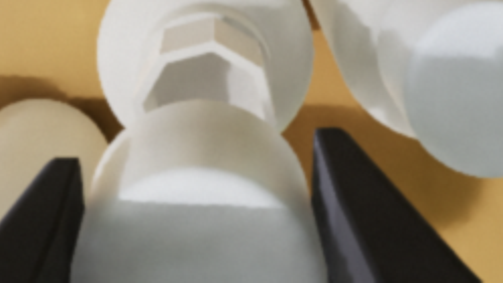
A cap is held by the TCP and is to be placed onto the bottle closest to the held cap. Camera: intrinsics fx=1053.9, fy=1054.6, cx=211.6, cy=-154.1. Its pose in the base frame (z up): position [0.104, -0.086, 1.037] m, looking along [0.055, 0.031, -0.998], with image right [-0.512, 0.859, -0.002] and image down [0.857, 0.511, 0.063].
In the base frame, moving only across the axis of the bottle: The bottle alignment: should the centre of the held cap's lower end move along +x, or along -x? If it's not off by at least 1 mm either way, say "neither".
-x
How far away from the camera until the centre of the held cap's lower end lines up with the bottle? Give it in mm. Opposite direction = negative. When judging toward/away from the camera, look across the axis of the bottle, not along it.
-3.0
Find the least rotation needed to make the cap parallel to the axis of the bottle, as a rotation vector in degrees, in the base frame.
[0, 1, 0]
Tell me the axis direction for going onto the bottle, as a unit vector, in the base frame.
[0.00, 0.00, -1.00]
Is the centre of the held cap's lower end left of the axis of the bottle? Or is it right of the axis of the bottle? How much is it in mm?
left, 0.2 mm
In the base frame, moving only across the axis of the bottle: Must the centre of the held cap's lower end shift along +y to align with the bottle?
no
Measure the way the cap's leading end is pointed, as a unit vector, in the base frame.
[0.02, 0.00, -1.00]
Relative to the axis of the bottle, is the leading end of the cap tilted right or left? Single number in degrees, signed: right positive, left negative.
-1
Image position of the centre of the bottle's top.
[204, 111]
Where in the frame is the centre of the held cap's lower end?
[199, 207]
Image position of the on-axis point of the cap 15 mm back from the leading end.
[198, 265]
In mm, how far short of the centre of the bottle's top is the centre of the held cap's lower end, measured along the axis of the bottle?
25.5 mm
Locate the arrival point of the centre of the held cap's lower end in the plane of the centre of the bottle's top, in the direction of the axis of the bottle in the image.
[201, 132]
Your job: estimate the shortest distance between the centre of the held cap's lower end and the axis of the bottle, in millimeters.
3.0 mm
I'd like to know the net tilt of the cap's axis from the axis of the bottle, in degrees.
1°
